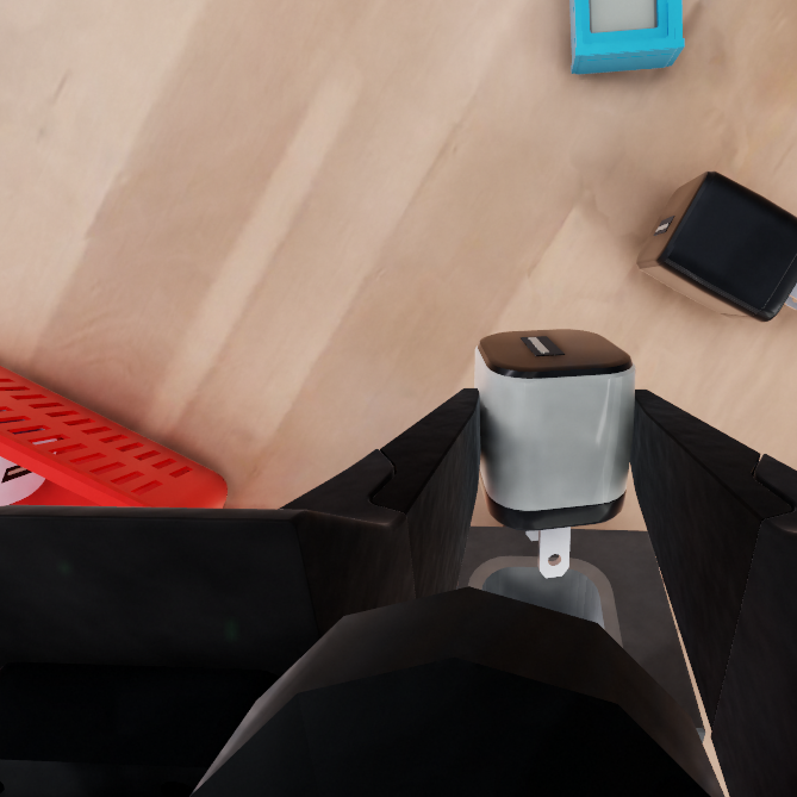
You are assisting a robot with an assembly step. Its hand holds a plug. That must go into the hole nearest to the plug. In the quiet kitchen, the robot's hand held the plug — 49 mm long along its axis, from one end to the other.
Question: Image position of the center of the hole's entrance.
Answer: [540, 618]

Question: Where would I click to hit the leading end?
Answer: [545, 555]

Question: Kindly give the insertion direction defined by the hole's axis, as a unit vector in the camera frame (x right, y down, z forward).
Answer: [0.00, 0.90, 0.45]

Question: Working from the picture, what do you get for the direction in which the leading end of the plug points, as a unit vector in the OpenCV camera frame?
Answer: [0.00, 0.96, 0.29]

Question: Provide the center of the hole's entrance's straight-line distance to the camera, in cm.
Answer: 15.3 cm

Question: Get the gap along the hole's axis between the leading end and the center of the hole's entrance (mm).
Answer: 28.4 mm

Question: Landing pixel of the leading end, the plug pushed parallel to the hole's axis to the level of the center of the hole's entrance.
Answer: [541, 638]

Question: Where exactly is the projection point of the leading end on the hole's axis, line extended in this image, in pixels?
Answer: [544, 537]

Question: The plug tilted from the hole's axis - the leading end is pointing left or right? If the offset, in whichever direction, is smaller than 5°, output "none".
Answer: none

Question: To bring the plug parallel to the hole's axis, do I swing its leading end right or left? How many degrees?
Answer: left, 1.0°

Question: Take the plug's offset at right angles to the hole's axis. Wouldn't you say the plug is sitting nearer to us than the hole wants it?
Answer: Yes

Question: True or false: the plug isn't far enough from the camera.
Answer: True

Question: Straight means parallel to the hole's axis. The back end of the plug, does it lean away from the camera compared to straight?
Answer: Yes

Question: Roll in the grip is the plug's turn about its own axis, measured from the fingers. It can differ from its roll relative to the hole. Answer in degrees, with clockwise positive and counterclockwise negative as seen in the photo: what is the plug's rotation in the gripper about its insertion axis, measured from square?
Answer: -12.5°

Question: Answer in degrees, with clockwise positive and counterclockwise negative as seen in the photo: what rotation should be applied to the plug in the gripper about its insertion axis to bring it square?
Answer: +12.5°

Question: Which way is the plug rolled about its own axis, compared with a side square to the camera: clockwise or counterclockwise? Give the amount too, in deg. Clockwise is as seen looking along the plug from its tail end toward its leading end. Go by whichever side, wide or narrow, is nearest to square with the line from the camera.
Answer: counterclockwise, 15.9°
